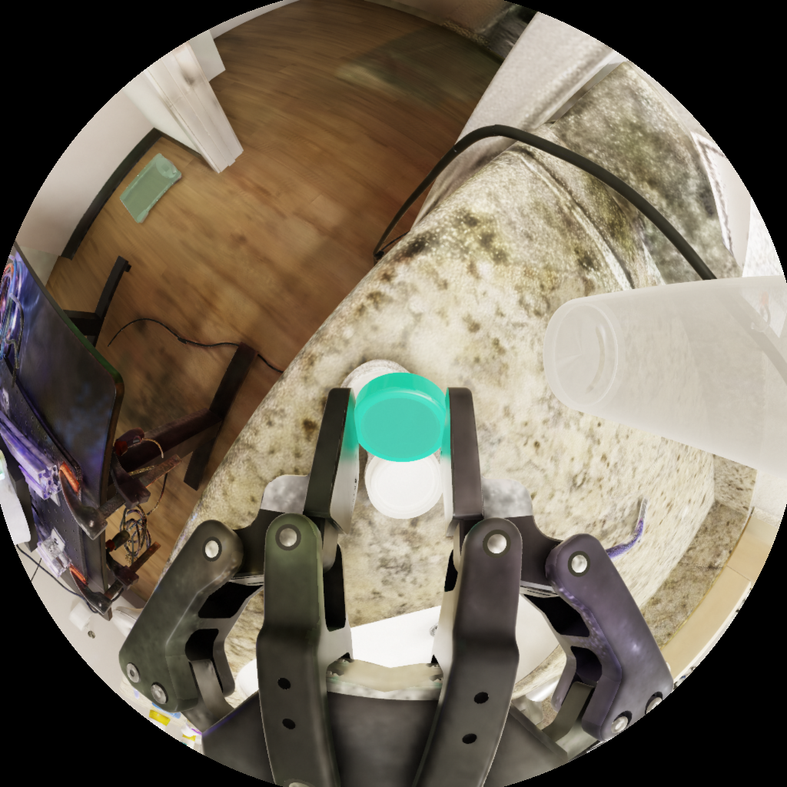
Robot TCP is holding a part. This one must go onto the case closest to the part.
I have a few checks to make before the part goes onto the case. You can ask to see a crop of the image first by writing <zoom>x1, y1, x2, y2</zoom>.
<zoom>290, 290, 460, 460</zoom>
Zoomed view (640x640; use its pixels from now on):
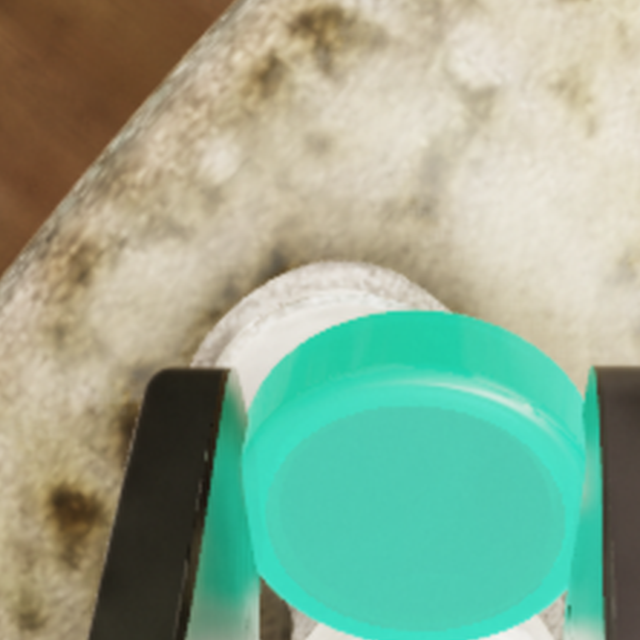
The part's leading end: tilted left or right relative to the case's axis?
Right
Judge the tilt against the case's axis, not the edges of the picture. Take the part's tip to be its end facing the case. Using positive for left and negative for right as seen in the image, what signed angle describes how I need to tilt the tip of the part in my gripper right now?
11°
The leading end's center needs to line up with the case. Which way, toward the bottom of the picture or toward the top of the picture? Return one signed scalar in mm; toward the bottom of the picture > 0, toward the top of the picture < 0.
-0.7
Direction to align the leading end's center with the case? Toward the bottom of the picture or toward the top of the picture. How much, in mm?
Up, 0.7 mm
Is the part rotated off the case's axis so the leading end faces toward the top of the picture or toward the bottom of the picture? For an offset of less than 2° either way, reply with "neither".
Up
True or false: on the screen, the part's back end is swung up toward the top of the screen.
False
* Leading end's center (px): [419, 463]
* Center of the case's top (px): [343, 435]
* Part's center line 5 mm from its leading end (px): [416, 500]
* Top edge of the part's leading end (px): [416, 307]
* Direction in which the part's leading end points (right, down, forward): [0.06, -0.56, 0.83]
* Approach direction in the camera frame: [-0.13, -0.14, 0.98]
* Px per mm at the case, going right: 10.4
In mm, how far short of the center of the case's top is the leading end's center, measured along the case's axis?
Can't tell exactly when looking along the axis: about 2 to 13 mm. A look from the side would help.
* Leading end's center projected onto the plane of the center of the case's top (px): [401, 441]
